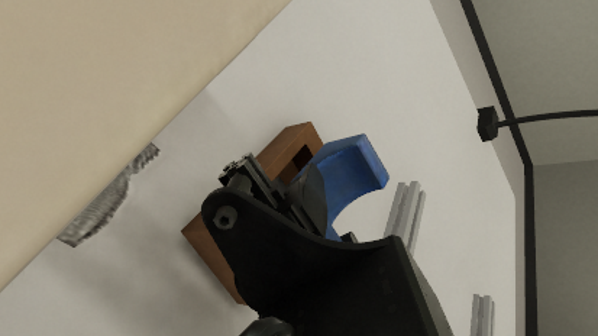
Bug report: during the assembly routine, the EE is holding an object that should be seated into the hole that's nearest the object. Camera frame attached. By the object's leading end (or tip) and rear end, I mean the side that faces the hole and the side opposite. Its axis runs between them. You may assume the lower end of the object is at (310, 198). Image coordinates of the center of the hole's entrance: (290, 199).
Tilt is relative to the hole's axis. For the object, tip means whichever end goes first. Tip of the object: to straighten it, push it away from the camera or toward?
Toward
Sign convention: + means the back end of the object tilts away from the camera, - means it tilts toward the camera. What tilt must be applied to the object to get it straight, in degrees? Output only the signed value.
+6
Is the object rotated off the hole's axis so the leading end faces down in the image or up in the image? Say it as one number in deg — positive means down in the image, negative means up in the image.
1
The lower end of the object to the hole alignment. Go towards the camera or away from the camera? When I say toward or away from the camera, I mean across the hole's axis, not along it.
towards
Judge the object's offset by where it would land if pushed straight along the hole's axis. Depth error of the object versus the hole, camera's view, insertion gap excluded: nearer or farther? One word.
farther
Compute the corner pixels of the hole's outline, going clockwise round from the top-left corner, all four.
(305, 143), (329, 184), (271, 268), (237, 220)
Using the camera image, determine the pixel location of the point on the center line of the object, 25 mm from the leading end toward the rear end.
(345, 194)
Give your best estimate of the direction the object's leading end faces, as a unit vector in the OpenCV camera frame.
[-0.73, 0.23, 0.64]
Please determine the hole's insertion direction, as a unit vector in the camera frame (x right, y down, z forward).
[-0.80, 0.19, 0.57]
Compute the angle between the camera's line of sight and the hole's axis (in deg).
45°
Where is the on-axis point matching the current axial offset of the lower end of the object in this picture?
(306, 198)
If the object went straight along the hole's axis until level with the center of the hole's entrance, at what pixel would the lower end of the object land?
(293, 199)
